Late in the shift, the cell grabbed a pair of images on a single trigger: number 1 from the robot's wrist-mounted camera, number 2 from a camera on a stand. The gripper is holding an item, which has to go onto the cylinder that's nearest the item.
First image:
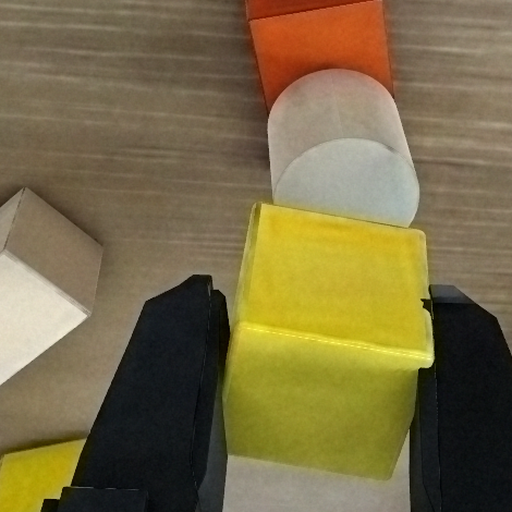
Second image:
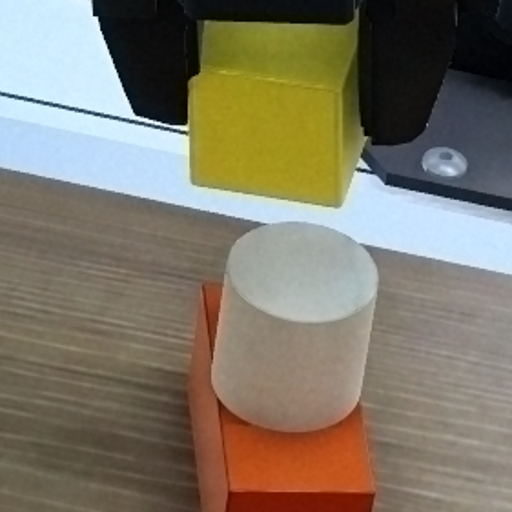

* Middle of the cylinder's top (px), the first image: (347, 201)
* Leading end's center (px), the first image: (324, 277)
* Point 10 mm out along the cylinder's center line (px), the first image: (352, 231)
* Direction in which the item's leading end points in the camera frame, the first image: [0.08, -0.54, 0.84]
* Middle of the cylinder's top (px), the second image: (303, 270)
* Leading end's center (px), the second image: (283, 149)
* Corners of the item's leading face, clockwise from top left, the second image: (227, 90), (376, 113), (342, 211), (188, 186)
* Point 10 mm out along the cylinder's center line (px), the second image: (309, 231)
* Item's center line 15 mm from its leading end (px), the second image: (283, 88)
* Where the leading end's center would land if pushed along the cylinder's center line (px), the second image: (267, 255)
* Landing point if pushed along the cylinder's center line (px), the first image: (312, 191)
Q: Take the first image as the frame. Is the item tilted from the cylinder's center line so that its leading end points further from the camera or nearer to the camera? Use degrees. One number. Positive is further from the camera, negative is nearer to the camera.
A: -1
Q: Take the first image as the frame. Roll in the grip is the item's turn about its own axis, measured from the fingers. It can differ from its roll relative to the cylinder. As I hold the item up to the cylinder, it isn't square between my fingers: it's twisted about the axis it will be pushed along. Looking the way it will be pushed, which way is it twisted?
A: Clockwise
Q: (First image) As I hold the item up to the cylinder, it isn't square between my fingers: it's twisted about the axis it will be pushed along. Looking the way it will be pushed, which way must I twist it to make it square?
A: Counterclockwise
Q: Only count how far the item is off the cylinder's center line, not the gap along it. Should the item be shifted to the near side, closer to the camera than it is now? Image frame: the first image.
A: No
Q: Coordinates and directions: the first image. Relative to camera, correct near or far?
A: Far
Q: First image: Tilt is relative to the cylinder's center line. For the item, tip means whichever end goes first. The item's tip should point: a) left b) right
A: a
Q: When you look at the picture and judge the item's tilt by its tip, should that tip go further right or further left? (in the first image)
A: The tip should go further left.
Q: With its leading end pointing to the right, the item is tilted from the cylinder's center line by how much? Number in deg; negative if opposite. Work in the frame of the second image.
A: +7
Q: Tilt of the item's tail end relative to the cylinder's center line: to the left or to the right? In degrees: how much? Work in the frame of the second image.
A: 7° left
